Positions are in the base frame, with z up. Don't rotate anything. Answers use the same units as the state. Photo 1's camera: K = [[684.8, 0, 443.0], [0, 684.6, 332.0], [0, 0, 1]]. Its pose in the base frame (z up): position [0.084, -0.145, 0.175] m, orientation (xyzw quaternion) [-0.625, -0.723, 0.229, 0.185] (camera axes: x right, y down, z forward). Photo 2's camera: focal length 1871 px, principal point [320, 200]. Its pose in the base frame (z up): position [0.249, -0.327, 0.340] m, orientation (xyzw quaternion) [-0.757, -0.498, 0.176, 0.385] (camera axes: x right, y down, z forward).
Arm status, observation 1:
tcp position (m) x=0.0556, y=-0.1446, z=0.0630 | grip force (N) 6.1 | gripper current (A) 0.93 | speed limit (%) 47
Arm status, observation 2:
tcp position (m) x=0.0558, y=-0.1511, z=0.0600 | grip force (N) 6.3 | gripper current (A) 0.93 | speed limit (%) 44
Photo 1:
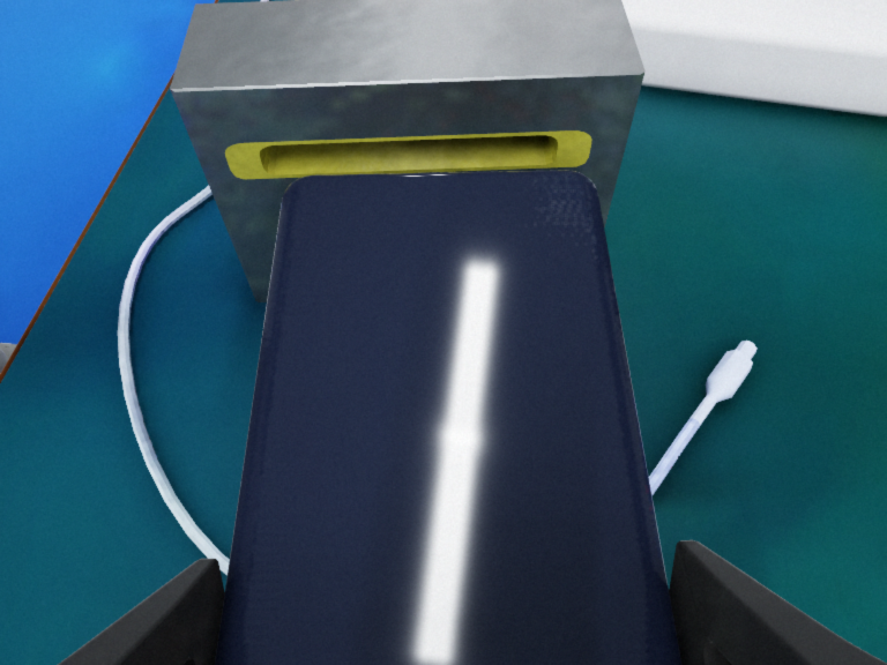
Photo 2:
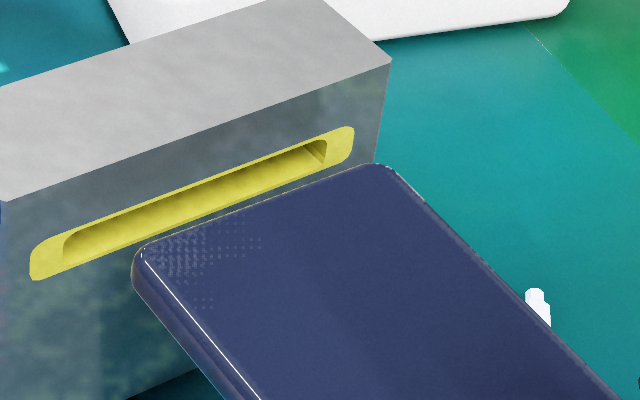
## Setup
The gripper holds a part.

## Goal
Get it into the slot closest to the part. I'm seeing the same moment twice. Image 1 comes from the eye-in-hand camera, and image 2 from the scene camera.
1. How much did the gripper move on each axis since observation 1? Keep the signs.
x=0.0002, y=-0.0065, z=-0.0030
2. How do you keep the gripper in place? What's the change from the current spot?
x=0.0000, y=0.0000, z=0.0000
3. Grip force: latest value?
6.3 N
